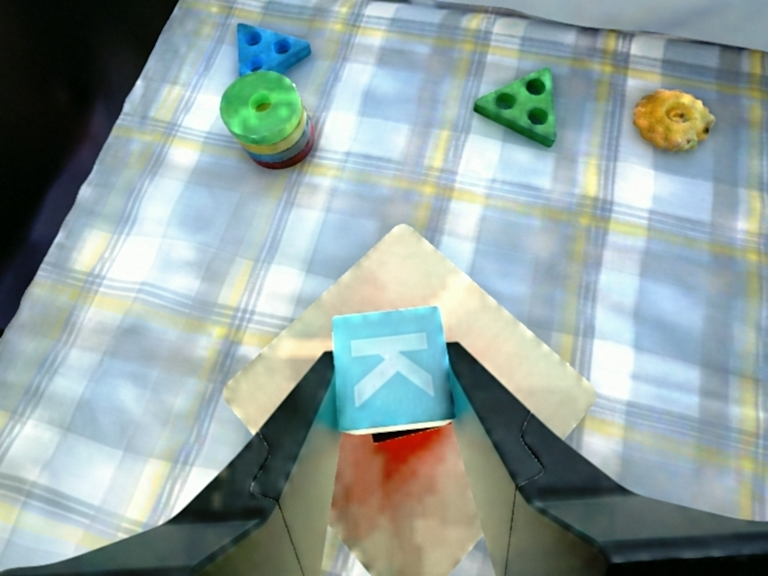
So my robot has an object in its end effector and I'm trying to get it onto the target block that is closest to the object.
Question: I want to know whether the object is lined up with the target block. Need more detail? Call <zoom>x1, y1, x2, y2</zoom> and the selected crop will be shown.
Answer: <zoom>300, 270, 540, 510</zoom>
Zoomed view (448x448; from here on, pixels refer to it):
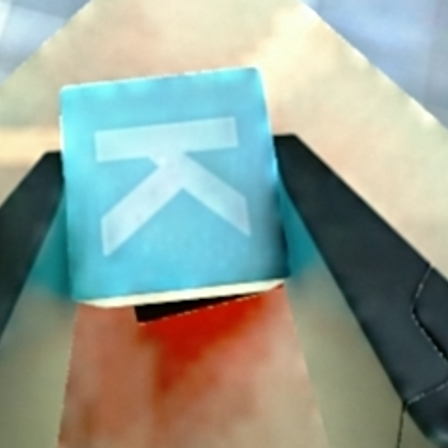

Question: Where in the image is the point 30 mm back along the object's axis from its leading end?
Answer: (170, 178)

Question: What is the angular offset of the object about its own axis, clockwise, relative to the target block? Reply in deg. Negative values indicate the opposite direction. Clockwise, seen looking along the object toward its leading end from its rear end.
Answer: 8

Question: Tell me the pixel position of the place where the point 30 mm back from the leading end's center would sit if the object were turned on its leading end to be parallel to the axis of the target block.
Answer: (172, 190)

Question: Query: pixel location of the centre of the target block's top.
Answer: (199, 219)

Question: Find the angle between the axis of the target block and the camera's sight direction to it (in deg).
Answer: 4°

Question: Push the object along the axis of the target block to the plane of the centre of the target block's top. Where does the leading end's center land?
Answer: (177, 211)

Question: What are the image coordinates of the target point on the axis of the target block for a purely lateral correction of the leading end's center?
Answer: (199, 217)

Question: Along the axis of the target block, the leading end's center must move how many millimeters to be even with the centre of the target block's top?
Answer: Can't tell exactly from nearly end-on: about 1 to 17 mm. A side view would settle it.

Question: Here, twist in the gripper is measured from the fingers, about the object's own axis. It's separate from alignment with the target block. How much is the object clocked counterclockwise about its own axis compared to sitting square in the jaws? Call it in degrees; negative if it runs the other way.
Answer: 2

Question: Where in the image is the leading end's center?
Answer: (176, 209)

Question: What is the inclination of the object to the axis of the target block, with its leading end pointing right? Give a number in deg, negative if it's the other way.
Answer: 1

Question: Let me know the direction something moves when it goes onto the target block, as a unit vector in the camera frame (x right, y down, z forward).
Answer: [0.04, 0.30, 0.95]

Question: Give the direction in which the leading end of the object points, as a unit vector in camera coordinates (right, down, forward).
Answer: [0.05, 0.35, 0.93]

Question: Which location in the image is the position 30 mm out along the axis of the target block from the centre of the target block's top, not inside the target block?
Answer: (201, 203)

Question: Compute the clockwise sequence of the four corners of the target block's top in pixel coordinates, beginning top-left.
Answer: (98, 157), (257, 117), (305, 283), (136, 327)

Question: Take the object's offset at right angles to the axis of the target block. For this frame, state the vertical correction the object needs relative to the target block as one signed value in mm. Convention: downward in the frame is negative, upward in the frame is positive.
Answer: -1 mm

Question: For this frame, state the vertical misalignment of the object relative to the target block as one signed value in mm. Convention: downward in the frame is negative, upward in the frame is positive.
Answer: +1 mm

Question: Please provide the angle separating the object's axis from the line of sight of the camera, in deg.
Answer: 8°

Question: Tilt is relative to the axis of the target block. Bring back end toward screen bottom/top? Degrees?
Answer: Toward screen bottom, 3°

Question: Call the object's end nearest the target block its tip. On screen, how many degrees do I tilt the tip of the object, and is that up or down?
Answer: 3°, up

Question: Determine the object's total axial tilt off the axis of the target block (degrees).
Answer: 3°
